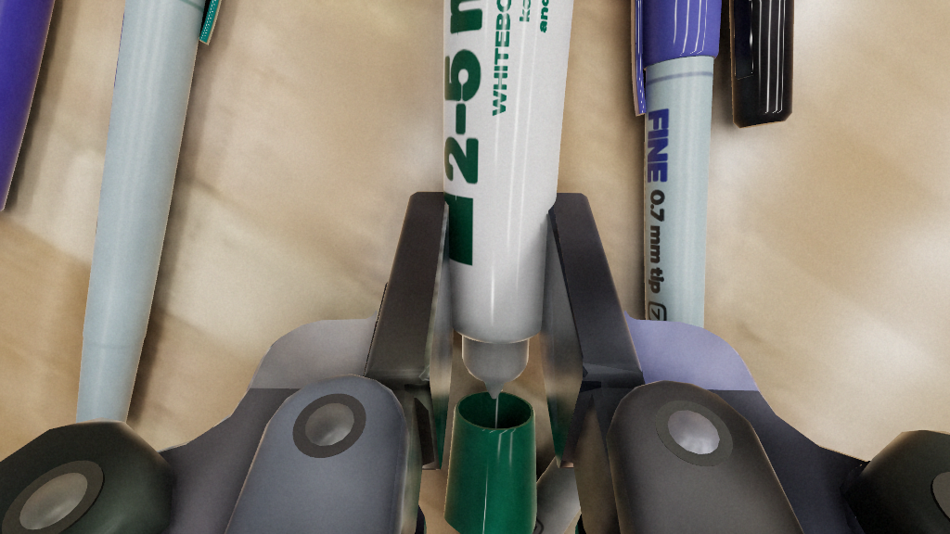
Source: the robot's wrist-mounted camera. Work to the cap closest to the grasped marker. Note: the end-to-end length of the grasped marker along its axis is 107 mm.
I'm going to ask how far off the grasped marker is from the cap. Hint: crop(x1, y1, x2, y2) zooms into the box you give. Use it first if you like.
crop(310, 180, 610, 480)
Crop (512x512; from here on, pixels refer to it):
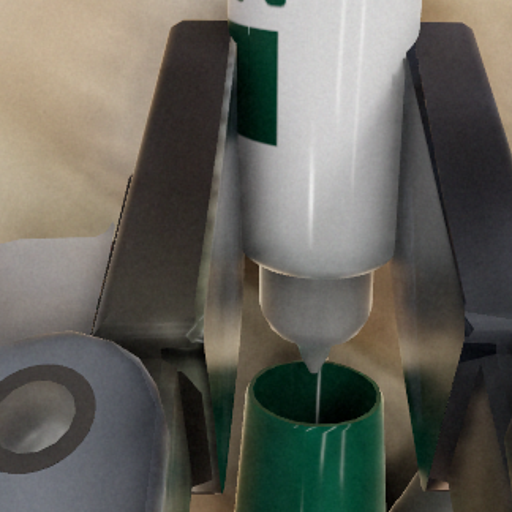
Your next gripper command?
Tilt the grasped marker's tail end 8° away from the camera, pivoting on its leading end. Shift the grasped marker 2.3 mm away from the camera. Then slide it straight in.
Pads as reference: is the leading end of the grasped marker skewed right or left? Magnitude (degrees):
left, 1°
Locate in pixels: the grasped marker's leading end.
[313, 370]
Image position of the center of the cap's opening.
[314, 390]
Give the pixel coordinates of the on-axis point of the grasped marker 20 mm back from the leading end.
[321, 201]
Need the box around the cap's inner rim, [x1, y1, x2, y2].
[253, 361, 377, 424]
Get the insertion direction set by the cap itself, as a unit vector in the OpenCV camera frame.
[-0.04, 0.98, 0.19]
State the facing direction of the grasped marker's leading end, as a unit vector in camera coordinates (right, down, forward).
[-0.03, 0.94, 0.33]
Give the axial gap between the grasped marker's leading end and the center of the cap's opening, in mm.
3.7 mm
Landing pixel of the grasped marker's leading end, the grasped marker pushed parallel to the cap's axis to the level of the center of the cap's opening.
[311, 401]
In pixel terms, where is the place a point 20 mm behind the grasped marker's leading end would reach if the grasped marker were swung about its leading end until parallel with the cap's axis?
[322, 192]
